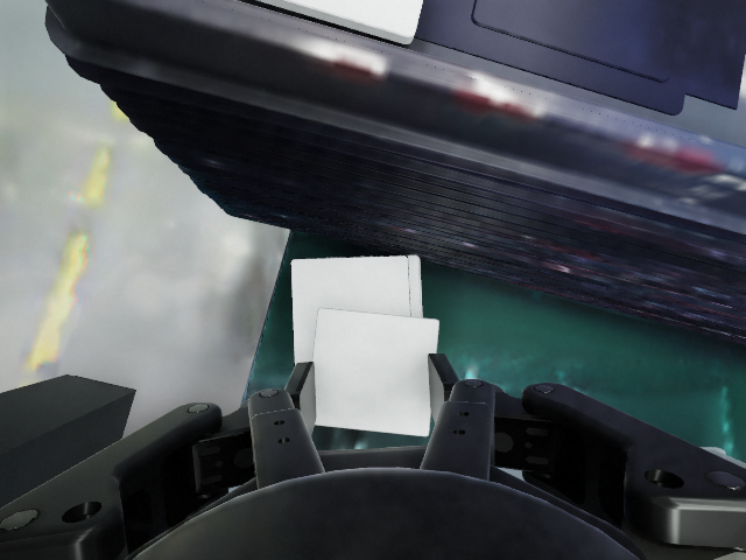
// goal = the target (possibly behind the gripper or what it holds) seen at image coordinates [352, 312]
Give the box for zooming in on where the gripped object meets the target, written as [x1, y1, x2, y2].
[220, 130, 570, 480]
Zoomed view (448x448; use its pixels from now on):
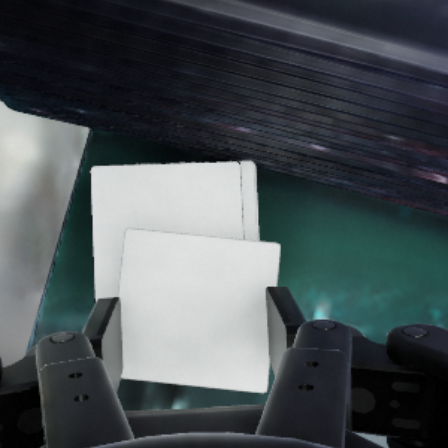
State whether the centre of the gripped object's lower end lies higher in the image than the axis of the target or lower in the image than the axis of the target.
Lower
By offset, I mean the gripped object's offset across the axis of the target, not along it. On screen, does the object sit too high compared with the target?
No
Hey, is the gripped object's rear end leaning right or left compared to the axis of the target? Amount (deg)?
Unclear from this view: probably between 24° left and 6° right. I'd look again from closer, or from another side.
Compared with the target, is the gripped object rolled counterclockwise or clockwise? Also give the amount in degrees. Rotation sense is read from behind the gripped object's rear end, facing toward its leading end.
8° clockwise
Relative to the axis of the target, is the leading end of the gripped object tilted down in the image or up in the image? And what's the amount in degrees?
Hard to tell from this view: probably between 19° up and 11° down. A closer look or another angle would help.
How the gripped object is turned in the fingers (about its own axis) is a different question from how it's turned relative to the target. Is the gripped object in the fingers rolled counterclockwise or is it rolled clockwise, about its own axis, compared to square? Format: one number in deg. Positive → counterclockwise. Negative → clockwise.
-9
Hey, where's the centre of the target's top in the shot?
(169, 234)
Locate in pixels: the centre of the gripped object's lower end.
(195, 308)
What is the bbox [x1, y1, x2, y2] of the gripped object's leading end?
[109, 227, 280, 391]
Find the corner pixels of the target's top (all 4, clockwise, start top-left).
(88, 164), (241, 159), (248, 303), (94, 313)
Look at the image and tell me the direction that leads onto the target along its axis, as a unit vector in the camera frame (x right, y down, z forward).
[-0.12, 0.05, 0.99]
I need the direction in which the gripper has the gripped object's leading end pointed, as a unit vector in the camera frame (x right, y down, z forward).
[0.00, 0.05, 1.00]
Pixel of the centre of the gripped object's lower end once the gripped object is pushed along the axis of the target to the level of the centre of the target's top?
(193, 306)
